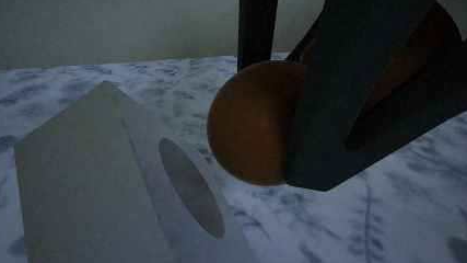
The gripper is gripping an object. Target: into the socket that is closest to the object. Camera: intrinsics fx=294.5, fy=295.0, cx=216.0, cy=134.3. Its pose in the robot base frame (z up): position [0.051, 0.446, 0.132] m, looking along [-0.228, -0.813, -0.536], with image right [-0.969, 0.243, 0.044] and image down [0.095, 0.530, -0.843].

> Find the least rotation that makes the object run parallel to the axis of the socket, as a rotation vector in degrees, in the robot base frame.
[0, 3, 0]
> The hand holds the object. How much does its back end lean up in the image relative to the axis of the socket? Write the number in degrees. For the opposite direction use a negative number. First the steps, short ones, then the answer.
Leading end at (214, 156)
50 mm back along its center line: (364, 69)
If it were straight, that would be at (361, 61)
The difference has a component of 8.4 px down in the image
At about 3.53 px/mm, that's 8.4 / 3.53 = 2.4 mm
Its back end leans asin(2.4 / 50) = 3° that way, so its leading end points up in the image
Final answer: -3
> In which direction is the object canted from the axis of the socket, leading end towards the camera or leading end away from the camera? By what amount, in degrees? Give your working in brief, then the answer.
Leading end at (214, 156)
50 mm back along its center line: (364, 69)
If it were straight, that would be at (361, 61)
The difference has a component of 2.2 px away from the camera
At about 1.52 px/mm, that's 2.2 / 1.52 = 1.4 mm
Its back end leans asin(1.4 / 50) = 2° that way, so its leading end points towards the camera
Final answer: towards, 2°
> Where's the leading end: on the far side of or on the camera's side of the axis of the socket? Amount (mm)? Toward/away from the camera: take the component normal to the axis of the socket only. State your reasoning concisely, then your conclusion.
Leading end at (214, 156), socket at (193, 185)
Gap along the axis ≈ 11.4 mm
Pushed straight in, it lands at (183, 176)
Its miss has a component of 4.1 px towards the camera
Scale that way ≈ 0.86 px/mm
Offset = 4.1 / 0.86 = 4.8 mm
Final answer: camera's side, 4.8 mm
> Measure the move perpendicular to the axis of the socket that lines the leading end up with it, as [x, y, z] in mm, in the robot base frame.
[-3.5, -1.0, -5.2]
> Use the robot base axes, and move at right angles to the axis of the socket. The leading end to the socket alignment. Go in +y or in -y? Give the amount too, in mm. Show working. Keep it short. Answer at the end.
Move down in the image ≈ 4.2 mm, along [-0.42, 0.64, -0.64]
Move away from the camera ≈ 4.8 mm, along [-0.35, -0.77, -0.53]
y: 4.2 × 0.64 + 4.8 × -0.77 = -1.0 mm
Final answer: -y, 1.0 mm
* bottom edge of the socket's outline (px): (224, 235)
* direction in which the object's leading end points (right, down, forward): [-0.86, 0.50, 0.08]
